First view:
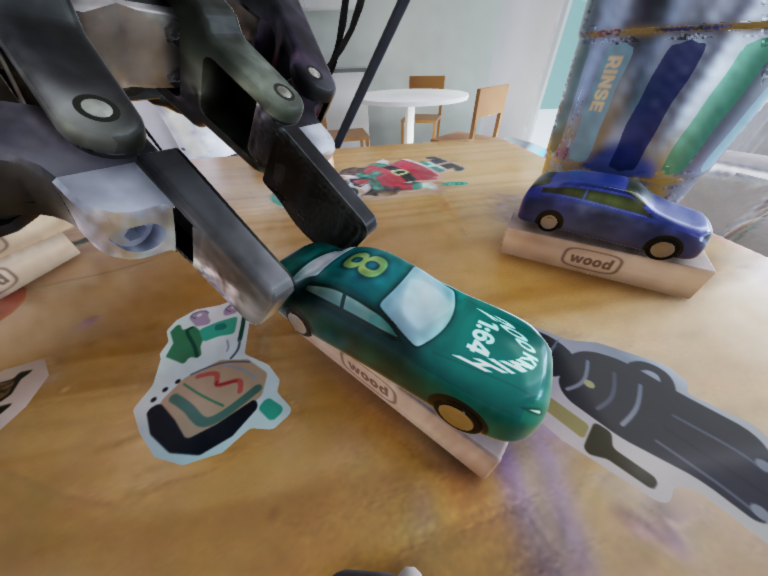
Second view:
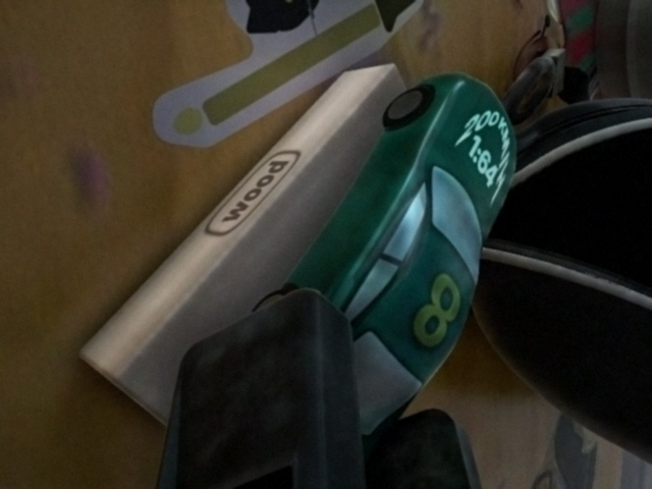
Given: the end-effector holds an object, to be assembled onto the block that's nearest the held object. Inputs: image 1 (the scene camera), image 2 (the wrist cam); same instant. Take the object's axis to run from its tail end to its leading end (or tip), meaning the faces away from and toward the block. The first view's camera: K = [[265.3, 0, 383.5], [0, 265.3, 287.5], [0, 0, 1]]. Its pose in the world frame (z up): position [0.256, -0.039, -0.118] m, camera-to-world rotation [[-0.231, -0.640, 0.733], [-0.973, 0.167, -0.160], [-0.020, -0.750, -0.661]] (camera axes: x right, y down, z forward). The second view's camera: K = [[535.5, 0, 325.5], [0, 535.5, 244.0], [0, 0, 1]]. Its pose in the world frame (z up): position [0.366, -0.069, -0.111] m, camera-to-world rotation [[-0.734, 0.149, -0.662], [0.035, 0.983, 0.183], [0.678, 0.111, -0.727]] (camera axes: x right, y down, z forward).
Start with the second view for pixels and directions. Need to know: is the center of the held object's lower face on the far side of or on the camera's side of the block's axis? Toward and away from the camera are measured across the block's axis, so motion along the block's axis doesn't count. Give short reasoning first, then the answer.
The second view: leading end at (361, 253), block at (314, 244)
The first view: leading end at (390, 336), block at (392, 335)
Let g be the gap along the axis, d the offset away from the second view's camera, and s the offset downward in the second view
s ≈ 0.3 mm
In the second view it looks 8.4 mm out along the axis: 0.67 g + 0.74 d = 8.4
In the first view it looks -0.4 mm out along the axis: 0.62 g - 0.78 d + 0.01 s = -0.4
Solving: g = 6.4 mm, d = 5.6 mm
Final answer: Far side
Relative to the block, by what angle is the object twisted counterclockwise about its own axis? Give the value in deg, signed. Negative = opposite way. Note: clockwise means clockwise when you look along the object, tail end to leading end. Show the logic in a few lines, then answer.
Across its leading end, its midline runs from (262, 415) to (439, 127)
Matched to the block, that would run from (249, 404) to (446, 140)
So it's rolled about 6° counterclockwise
Final answer: +6
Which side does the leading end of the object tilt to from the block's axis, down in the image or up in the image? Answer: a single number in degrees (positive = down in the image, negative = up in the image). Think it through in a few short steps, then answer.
Leading end at (361, 253)
20 mm back along its center line: (457, 267)
If it were straight, that would be at (459, 270)
The difference has a component of 3.1 px up in the image
At about 6.76 px/mm, that's 3.1 / 6.76 = 0.5 mm
Its tail end leans asin(0.5 / 20) = 1° that way, so its leading end points down in the image
Final answer: +1
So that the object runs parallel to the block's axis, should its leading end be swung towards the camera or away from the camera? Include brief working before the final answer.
If it were straight, the object would be seen about 47° from end-on
It's seen about 45° from end-on
Its tail end leans 47 - 45 = 2° towards the camera, so its leading end points away from the camera
Final answer: Towards
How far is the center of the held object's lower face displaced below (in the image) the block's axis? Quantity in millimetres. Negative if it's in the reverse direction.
+0.3
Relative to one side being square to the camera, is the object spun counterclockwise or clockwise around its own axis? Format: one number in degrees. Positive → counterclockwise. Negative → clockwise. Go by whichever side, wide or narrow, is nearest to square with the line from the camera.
-32
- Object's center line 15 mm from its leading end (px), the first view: (392, 295)
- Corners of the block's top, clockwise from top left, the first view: (283, 303), (336, 268), (537, 377), (499, 464)
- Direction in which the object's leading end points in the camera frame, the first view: [0.00, 0.77, 0.64]
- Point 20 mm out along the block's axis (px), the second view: (403, 258)
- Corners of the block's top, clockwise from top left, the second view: (395, 59), (441, 160), (216, 467), (108, 381)
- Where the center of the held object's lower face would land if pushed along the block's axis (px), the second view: (336, 249)
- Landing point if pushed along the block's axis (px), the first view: (390, 350)
